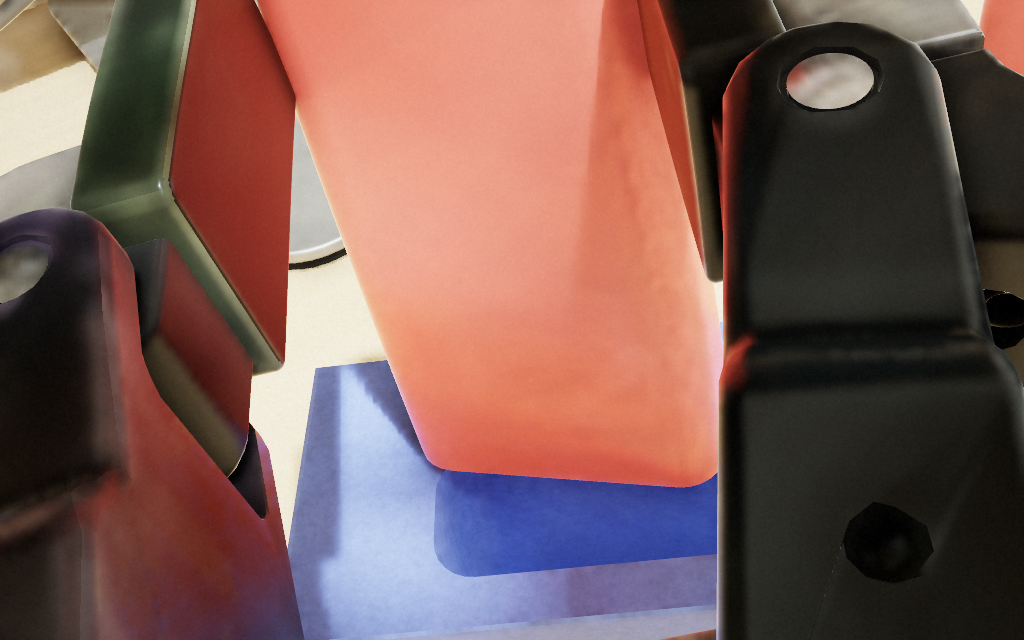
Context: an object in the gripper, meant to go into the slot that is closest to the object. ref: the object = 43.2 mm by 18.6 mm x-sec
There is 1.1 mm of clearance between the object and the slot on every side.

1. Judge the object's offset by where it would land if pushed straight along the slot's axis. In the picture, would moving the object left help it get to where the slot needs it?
No
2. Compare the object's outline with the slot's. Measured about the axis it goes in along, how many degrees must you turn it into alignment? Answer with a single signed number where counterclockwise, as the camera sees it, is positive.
+15 degrees
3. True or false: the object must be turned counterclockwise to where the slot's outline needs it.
True
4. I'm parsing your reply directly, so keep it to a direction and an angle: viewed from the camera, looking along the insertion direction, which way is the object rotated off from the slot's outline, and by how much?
clockwise 15°
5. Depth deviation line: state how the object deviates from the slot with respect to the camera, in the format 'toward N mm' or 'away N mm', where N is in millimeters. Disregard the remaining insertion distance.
away 10.5 mm
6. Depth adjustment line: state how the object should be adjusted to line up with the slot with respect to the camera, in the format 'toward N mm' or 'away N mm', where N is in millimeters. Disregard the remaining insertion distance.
toward 10.5 mm
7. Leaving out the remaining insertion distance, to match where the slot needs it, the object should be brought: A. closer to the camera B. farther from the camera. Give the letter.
A
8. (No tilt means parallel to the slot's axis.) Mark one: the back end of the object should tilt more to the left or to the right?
right
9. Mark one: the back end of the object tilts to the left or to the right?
left
